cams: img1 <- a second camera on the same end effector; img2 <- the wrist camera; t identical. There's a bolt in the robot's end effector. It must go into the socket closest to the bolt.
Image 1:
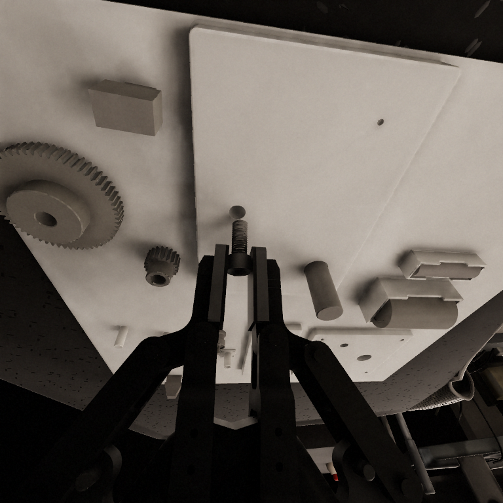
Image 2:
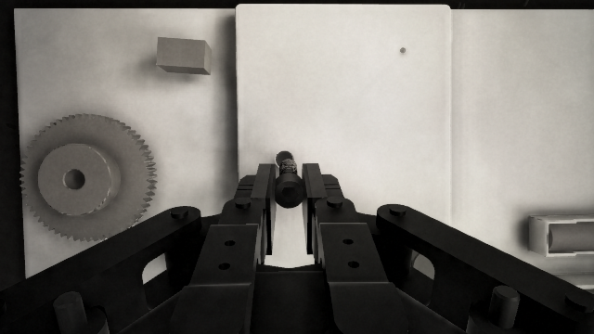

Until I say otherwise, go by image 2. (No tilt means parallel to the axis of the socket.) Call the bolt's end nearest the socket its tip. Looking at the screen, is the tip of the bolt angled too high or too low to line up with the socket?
Too high
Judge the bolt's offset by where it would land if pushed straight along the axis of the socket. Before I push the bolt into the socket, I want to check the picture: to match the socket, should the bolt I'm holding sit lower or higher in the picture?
higher
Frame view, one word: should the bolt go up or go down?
up
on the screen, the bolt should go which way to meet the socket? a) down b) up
b
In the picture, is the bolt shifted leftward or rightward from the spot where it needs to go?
It's shifted rightward.
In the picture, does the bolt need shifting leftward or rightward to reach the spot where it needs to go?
It needs shifting leftward.
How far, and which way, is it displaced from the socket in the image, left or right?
1.7 mm right
